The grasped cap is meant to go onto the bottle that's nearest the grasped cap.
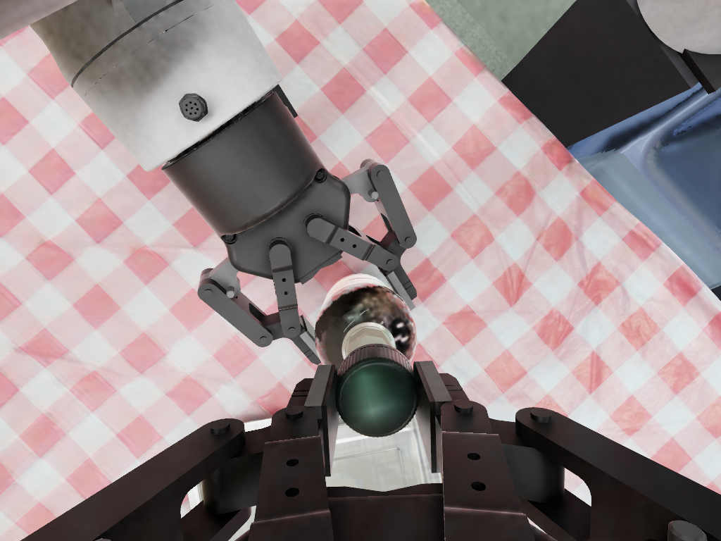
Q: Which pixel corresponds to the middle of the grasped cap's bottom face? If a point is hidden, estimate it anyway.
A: (375, 380)
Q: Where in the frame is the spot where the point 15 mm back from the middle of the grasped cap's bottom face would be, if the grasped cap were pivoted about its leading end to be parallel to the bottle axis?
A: (379, 393)
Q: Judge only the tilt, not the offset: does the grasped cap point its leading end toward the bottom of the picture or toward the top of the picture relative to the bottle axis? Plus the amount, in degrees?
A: up, 4°
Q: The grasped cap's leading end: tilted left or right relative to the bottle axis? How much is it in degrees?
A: right, 3°
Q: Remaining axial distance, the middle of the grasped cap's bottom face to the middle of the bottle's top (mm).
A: Hard to tell from nearly end-on: about 34 to 56 mm. A side view would help.
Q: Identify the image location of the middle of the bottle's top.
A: (370, 356)
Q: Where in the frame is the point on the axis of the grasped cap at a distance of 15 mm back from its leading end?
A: (377, 396)
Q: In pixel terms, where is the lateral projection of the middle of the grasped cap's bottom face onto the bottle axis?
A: (377, 385)
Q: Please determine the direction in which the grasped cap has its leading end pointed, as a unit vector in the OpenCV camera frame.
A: [0.01, -0.12, 0.99]
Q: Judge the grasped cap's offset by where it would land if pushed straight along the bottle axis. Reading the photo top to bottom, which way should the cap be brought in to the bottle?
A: Toward the bottom
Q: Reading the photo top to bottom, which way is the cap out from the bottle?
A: Toward the top
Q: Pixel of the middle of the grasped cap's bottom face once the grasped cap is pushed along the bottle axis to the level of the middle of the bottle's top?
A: (369, 352)
